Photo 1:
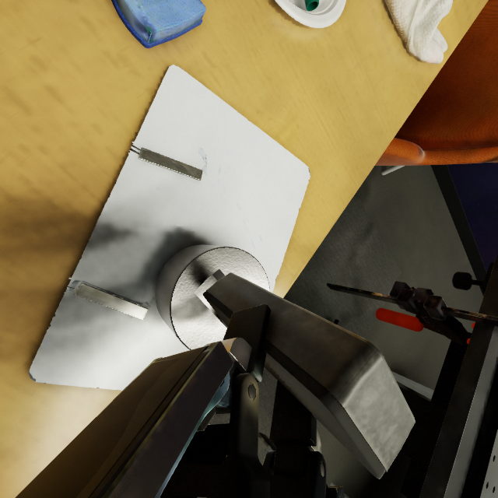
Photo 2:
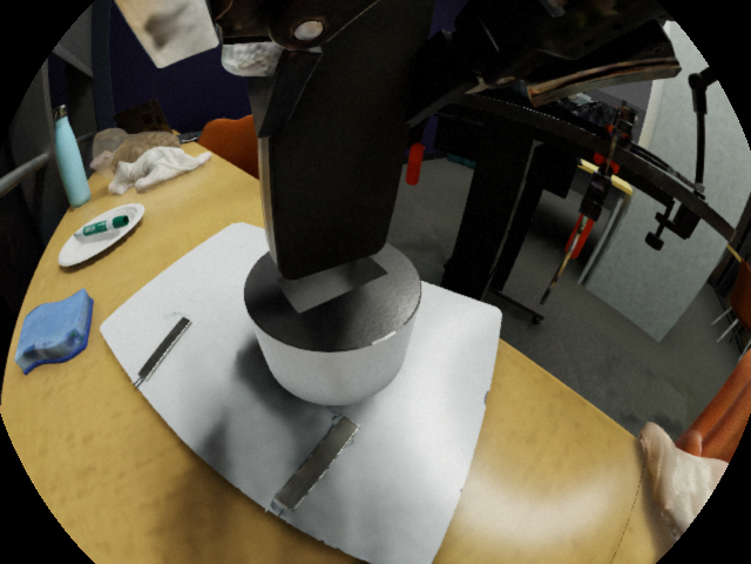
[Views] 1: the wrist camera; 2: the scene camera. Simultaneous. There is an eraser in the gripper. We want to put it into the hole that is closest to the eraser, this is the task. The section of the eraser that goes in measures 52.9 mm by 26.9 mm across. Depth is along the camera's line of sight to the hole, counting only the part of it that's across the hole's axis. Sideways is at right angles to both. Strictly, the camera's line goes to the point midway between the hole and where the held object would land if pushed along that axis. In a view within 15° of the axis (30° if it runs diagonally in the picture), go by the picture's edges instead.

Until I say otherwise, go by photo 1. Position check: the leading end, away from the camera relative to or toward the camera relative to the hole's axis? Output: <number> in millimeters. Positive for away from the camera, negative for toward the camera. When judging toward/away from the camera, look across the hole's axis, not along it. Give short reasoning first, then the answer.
Photo 1: leading end at [231, 304], hole at [225, 301]
Photo 2: leading end at [325, 250], hole at [332, 276]
Let g be the gap along the axis, d the offset away from photo 1's camera, and s the offset downward in photo 1
s ≈ 0.1 mm
In photo 1 it looks 5.2 mm out along the axis: 0.49 g + 0.87 d = 5.2
In photo 2 it looks 12.2 mm out along the axis: 0.77 g + 0.48 d - 0.42 s = 12.2
Solving: g = 18.8 mm, d = -4.6 mm
Answer: -4.6

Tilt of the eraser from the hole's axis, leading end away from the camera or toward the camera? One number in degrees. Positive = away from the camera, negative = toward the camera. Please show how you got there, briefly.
If it were straight, the eraser would be seen about 31° from end-on
It's seen about 30° from end-on
Its rear end leans 31 - 30 = 1° toward the camera, so its leading end points away from the camera
Answer: +1

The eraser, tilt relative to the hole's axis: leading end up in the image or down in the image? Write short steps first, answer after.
Leading end at [231, 304]
50 mm back along its center line: [264, 329]
If it were straight, that would be at [268, 323]
The difference has a component of 7.7 px down in the image
At about 1.66 px/mm, that's 7.7 / 1.66 = 4.6 mm
Its rear end leans asin(4.6 / 50) = 5° that way, so its leading end points up in the image
Answer: up

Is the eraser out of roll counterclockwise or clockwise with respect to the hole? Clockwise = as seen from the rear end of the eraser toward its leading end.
clockwise
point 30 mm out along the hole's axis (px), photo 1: [243, 310]
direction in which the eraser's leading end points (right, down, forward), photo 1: [-0.46, -0.12, 0.88]
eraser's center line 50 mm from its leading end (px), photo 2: [330, 147]
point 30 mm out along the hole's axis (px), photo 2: [330, 226]
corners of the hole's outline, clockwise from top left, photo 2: [274, 280], [358, 247], [389, 272], [298, 314]
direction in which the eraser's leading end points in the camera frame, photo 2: [-0.14, 0.71, 0.69]
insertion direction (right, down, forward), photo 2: [-0.08, 0.76, 0.65]
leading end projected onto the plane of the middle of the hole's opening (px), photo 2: [326, 281]
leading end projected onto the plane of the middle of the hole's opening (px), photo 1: [221, 299]

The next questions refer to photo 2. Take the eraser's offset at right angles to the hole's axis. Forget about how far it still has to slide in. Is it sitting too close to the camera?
Yes
